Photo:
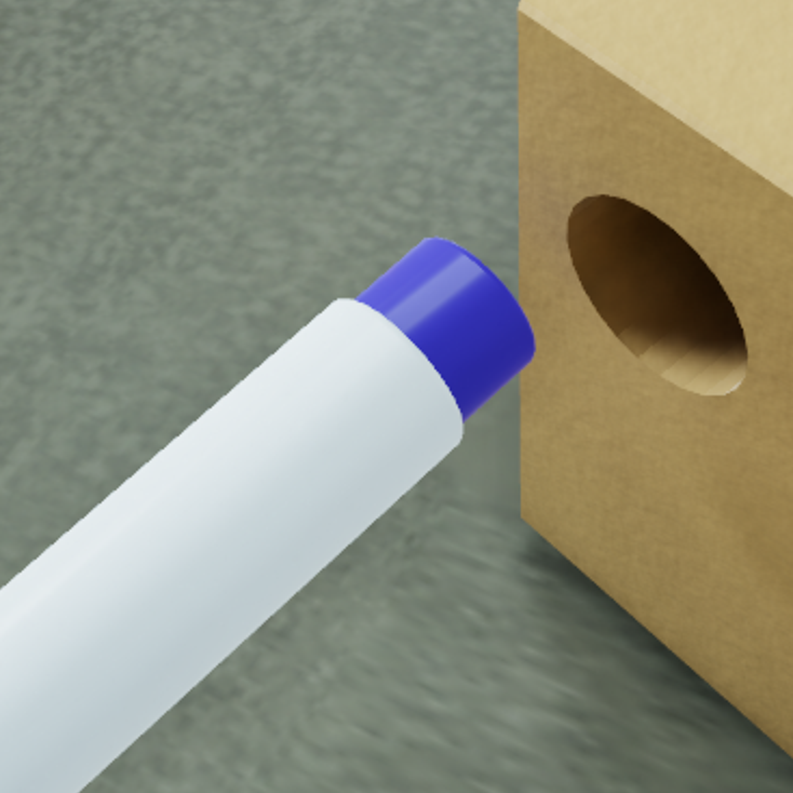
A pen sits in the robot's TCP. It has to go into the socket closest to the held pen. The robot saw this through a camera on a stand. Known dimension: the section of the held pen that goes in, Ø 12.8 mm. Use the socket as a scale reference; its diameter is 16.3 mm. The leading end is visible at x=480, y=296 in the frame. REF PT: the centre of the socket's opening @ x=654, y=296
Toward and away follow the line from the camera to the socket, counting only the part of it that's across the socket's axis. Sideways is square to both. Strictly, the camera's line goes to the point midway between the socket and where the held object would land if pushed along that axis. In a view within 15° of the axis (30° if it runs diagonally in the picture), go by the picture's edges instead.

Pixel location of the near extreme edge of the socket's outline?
x=704, y=260

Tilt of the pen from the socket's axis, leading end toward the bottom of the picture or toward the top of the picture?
up

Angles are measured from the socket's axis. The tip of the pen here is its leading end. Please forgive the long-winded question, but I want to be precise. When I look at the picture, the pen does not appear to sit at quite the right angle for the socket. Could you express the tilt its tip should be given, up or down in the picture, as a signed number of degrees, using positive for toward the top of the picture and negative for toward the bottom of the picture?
-4°

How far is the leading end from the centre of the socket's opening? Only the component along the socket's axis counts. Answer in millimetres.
7.8 mm

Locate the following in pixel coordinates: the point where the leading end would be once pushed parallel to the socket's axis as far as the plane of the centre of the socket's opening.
x=560, y=236

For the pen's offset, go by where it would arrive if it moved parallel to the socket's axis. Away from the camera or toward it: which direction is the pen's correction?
Toward the camera.

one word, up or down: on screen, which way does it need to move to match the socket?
down

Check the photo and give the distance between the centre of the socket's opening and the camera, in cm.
14.4 cm

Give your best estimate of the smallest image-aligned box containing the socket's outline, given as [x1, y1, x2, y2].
[567, 194, 748, 395]

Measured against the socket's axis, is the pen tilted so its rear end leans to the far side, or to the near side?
far side

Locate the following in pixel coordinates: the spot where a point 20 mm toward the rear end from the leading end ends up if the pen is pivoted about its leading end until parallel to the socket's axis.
x=261, y=462

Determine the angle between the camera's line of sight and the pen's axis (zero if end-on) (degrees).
70

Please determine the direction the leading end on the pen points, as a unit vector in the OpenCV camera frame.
[0.74, -0.60, 0.30]
